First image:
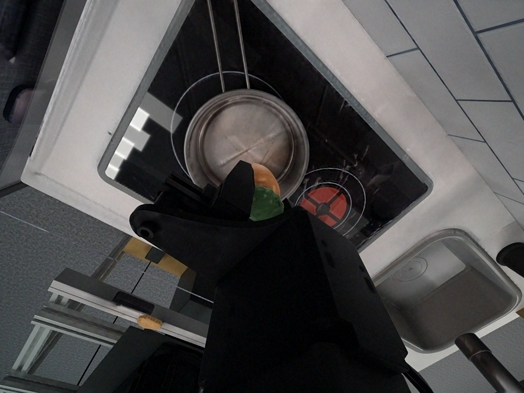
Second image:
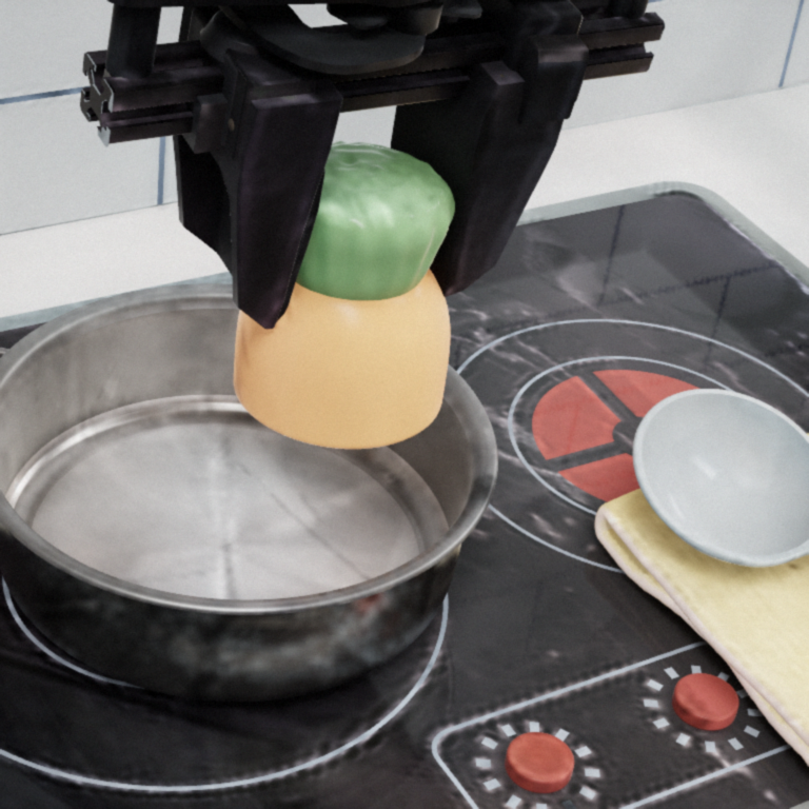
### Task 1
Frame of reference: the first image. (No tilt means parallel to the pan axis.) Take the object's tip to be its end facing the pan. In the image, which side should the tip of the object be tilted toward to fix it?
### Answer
Right

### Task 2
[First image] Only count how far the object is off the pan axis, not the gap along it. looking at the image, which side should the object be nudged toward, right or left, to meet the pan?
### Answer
left

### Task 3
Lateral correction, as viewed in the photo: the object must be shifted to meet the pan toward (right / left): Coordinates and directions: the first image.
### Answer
Left

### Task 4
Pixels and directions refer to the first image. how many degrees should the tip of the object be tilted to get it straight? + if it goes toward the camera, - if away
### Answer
+2°

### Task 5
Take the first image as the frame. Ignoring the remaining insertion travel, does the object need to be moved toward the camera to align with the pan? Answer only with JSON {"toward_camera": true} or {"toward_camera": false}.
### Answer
{"toward_camera": true}

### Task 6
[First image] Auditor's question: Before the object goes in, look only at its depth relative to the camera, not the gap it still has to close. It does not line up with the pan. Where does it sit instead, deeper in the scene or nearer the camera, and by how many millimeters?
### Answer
Deeper in the scene, 17.9 mm
